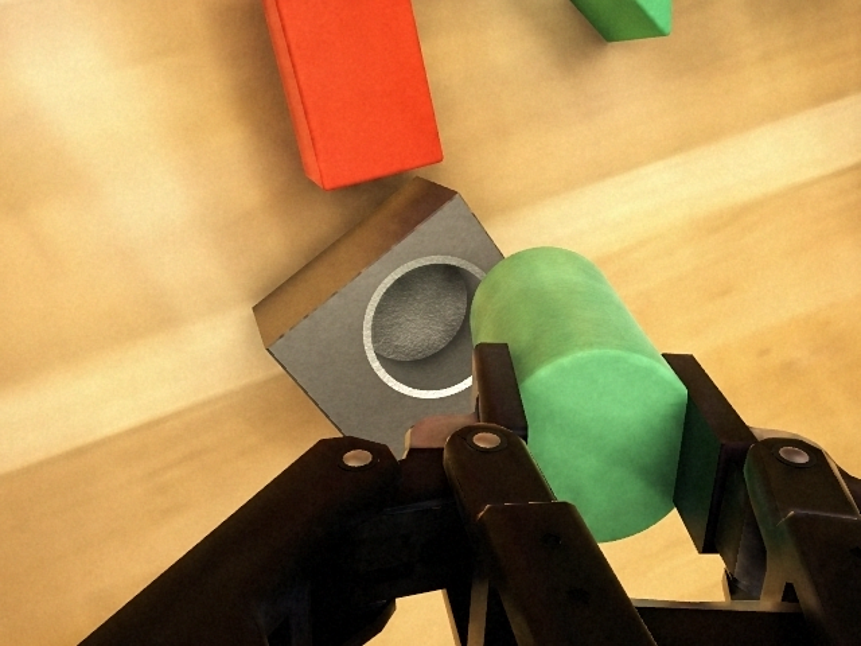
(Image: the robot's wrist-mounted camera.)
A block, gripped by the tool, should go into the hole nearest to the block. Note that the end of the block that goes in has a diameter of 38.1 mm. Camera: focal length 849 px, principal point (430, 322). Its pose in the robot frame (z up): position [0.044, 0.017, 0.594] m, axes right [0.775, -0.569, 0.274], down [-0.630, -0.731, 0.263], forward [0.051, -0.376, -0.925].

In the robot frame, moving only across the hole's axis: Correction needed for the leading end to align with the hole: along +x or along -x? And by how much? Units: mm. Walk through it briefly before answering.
Move right ≈ -19.5 mm, along [0.81, -0.59, 0.00]
Move down in the image ≈ 10.9 mm, along [-0.59, -0.81, 0.00]
x: -19.5 × 0.81 + 10.9 × -0.59 = -22.2 mm
Answer: -x, 22.2 mm
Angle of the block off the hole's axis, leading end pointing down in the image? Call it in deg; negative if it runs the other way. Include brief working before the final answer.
Leading end at (542, 316)
50 mm back along its center line: (573, 395)
If it were straight, that would be at (638, 378)
The difference has a component of 14.5 px down in the image
At about 4.58 px/mm, that's 14.5 / 4.58 = 3.2 mm
Its rear end leans asin(3.2 / 50) = 4° that way, so its leading end points up in the image
Answer: -4
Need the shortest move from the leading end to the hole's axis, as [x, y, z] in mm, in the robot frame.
[-22.2, 2.7, 0.0]
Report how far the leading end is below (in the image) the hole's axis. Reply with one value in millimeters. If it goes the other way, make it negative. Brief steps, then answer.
Leading end at (542, 316), hole at (435, 328)
Gap along the axis ≈ 33.0 mm
Pushed straight in, it lands at (498, 287)
Its miss has a component of 35.8 px up in the image
Scale that way ≈ 3.27 px/mm
Offset = 35.8 / 3.27 = 10.9 mm
Answer: -10.9
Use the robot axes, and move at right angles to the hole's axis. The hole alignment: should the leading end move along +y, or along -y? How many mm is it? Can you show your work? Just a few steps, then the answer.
Move right ≈ -19.5 mm, along [0.81, -0.59, 0.00]
Move down in the image ≈ 10.9 mm, along [-0.59, -0.81, 0.00]
y: -19.5 × -0.59 + 10.9 × -0.81 = 2.7 mm
Answer: +y, 2.7 mm
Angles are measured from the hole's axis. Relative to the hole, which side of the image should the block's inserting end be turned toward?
Left
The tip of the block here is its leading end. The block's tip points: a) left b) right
b
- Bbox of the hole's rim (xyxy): [371, 263, 497, 390]
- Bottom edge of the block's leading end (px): (539, 383)
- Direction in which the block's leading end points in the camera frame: [0.00, -0.33, 0.94]
